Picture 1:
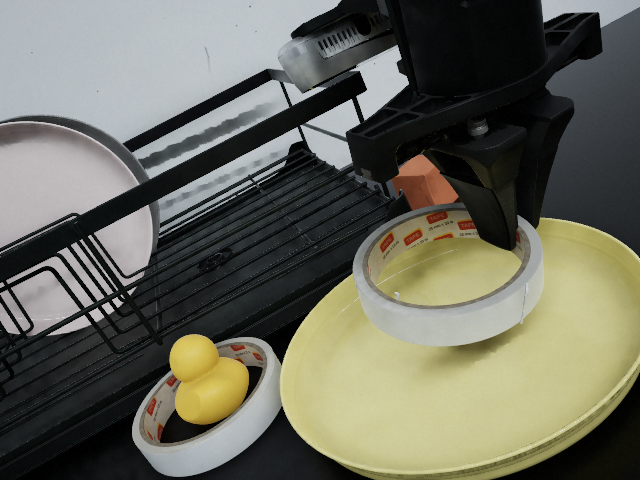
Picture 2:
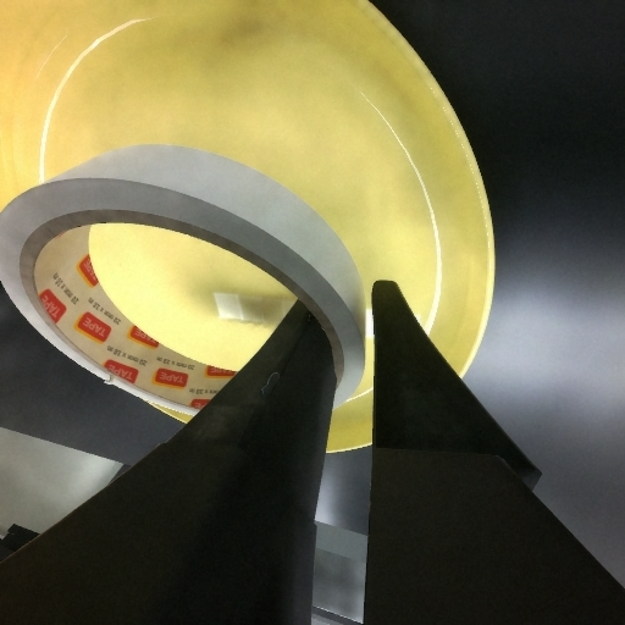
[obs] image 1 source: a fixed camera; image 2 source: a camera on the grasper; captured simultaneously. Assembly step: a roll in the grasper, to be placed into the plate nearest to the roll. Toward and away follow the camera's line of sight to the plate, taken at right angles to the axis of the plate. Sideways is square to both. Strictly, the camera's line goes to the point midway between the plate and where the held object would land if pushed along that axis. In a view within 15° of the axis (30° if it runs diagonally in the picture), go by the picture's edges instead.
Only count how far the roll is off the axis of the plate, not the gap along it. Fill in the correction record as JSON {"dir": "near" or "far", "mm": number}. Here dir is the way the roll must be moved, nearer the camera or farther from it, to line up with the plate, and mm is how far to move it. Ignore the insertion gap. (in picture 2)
{"dir": "far", "mm": 14.9}
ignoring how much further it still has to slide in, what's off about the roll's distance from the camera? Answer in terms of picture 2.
it's too close
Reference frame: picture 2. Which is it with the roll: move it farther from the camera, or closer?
Move it farther from the camera, 14.9 mm.
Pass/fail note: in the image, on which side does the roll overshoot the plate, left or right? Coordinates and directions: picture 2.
Right
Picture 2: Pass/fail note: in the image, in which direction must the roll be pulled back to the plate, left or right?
Left
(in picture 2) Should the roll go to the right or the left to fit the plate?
It should go to the left.
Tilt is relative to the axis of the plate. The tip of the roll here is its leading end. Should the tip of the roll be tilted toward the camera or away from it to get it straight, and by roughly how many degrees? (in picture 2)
Away from the camera, 3°
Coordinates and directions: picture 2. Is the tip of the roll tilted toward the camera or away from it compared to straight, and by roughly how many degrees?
Toward the camera, 3°
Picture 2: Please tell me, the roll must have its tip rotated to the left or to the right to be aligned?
To the right.
